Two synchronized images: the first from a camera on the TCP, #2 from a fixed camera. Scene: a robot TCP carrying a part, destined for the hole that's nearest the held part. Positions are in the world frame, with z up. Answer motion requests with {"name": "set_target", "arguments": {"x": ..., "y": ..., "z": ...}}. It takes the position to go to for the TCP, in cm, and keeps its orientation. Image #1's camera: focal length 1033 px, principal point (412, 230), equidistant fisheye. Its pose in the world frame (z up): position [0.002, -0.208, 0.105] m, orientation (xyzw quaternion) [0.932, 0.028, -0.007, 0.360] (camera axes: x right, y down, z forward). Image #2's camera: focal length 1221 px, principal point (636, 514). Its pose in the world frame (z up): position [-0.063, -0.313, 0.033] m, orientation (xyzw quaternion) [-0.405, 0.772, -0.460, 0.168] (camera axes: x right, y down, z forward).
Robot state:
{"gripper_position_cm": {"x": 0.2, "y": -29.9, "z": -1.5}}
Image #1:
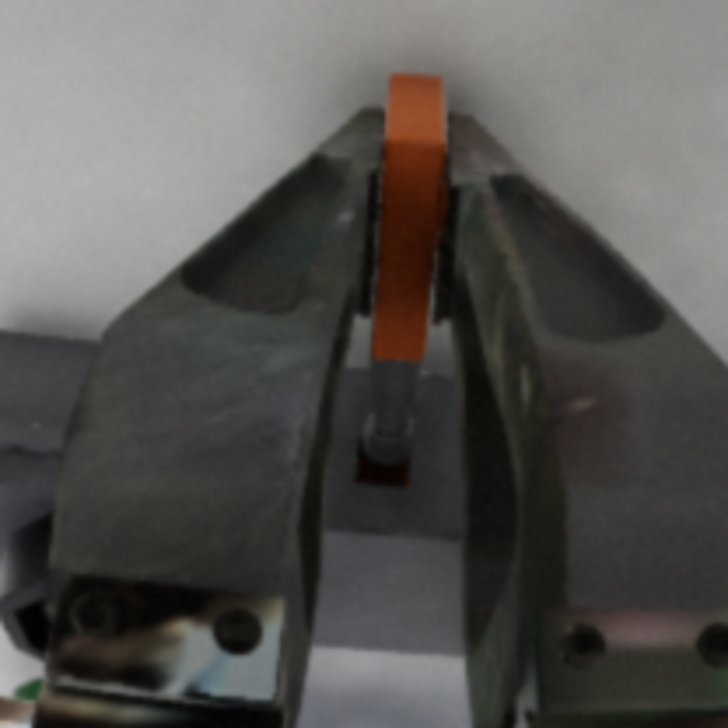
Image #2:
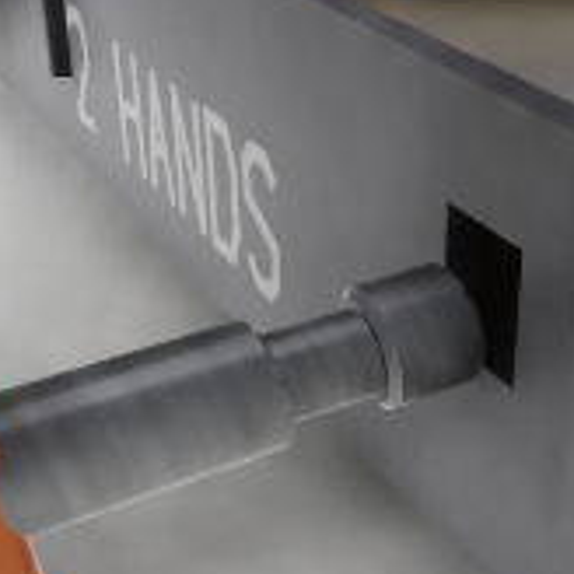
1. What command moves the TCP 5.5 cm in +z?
{"name": "set_target", "arguments": {"x": 0.2, "y": -29.9, "z": 4.0}}

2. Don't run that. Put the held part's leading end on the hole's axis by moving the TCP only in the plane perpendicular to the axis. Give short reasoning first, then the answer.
Now at {"x": 0.2, "y": -29.9, "z": -1.5}
Move by {"x": 0.0, "y": 0.0, "z": 0.2}
x: 0.2 + 0.0 = 0.2
y: -29.9 + 0.0 = -29.9
z: -1.5 + 0.2 = -1.3
So: {"name": "set_target", "arguments": {"x": 0.2, "y": -29.9, "z": -1.3}}
